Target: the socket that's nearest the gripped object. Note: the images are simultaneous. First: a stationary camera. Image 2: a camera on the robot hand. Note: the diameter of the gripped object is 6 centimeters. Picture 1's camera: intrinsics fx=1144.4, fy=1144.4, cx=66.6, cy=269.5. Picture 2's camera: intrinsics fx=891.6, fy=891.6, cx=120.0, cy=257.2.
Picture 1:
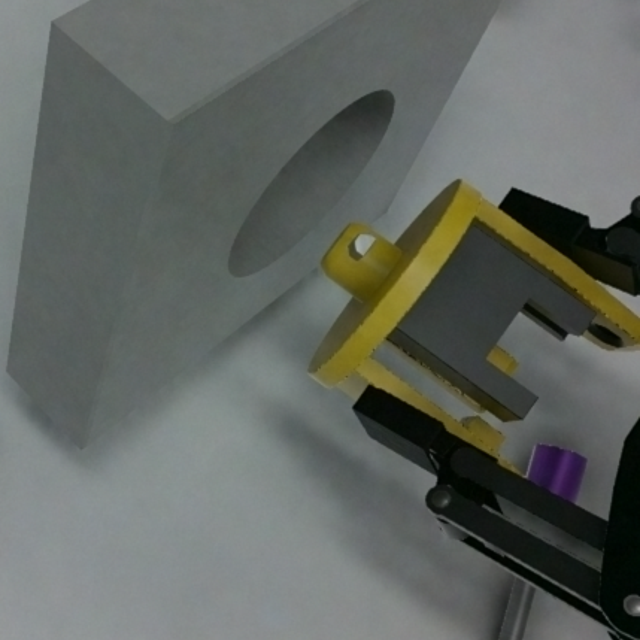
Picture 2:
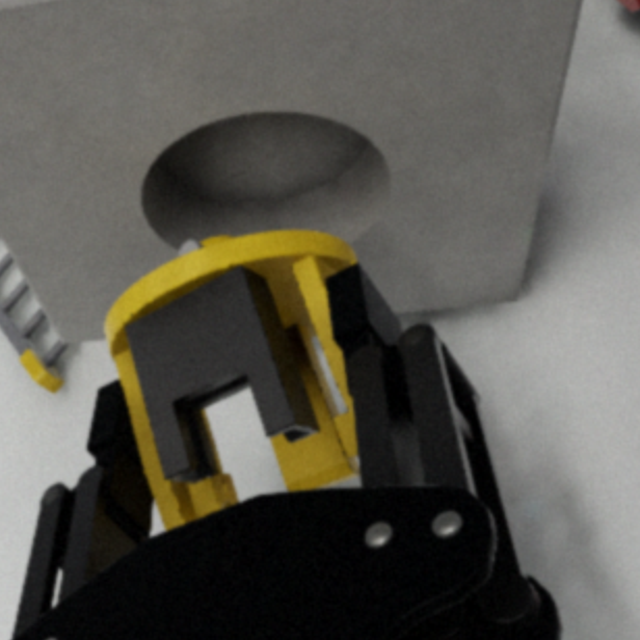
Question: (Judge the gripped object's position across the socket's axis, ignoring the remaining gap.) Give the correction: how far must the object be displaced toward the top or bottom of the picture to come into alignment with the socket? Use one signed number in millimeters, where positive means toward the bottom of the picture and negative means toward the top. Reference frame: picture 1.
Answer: -7 mm
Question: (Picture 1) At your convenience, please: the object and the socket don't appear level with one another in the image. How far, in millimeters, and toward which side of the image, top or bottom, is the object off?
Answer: Toward the bottom, 7 mm
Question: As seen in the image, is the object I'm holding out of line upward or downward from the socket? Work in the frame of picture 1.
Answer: downward
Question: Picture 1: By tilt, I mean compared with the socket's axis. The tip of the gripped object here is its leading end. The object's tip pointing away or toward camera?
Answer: toward
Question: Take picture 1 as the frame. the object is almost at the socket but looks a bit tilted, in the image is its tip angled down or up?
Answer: its tip is angled down.
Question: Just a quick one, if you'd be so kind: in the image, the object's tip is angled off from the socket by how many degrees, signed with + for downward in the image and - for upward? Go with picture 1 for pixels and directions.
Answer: +4.1°
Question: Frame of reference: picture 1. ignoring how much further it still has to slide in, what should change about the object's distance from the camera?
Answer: make it farther
